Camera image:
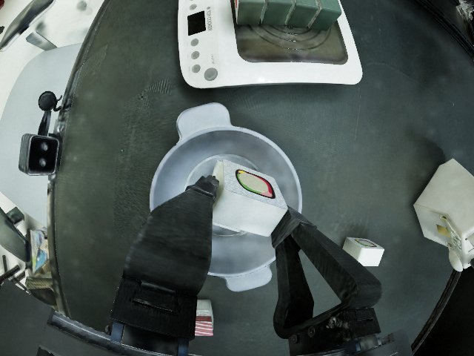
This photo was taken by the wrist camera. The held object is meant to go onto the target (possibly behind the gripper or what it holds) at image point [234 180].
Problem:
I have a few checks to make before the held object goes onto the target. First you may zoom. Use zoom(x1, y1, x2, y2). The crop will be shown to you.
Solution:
zoom(180, 140, 320, 280)
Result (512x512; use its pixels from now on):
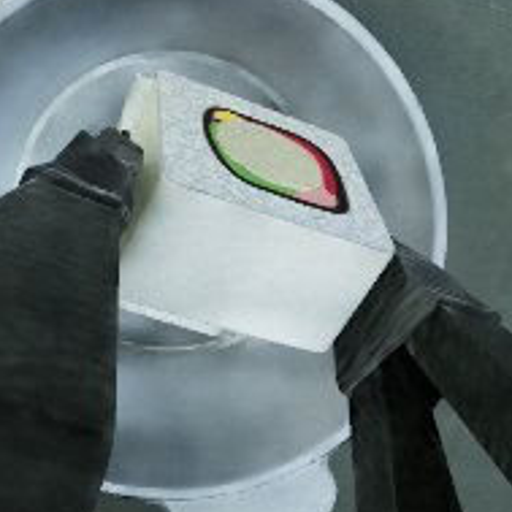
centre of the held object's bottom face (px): (201, 151)
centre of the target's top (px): (200, 146)
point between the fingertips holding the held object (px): (236, 193)
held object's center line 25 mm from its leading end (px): (212, 220)
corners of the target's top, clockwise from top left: (136, 73), (294, 124), (263, 217), (106, 169)
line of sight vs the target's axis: 6.4 deg
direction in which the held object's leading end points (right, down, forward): [-0.09, -0.48, 0.87]
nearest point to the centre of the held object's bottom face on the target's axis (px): (202, 150)
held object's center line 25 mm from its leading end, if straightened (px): (207, 167)
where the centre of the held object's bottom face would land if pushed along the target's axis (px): (200, 147)
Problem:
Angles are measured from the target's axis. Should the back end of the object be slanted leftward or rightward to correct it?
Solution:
It should be slanted leftward.
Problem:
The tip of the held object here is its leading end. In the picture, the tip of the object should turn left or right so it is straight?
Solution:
right
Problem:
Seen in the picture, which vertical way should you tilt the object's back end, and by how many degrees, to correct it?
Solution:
Up, 23.3°
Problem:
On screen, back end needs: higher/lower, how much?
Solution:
Higher, 23.3°
